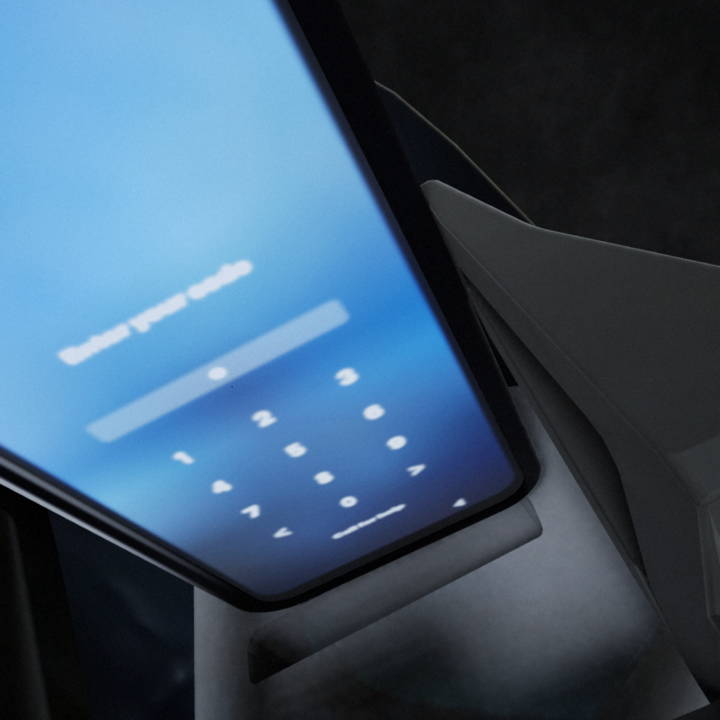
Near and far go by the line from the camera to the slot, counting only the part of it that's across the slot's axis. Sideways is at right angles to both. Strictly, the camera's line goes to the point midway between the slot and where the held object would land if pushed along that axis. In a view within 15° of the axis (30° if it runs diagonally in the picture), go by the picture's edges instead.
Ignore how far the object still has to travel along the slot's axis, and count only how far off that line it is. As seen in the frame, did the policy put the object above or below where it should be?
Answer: Above
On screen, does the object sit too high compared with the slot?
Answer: Yes
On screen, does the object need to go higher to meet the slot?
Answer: No
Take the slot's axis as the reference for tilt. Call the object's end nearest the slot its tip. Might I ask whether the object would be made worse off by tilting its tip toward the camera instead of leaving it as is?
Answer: No
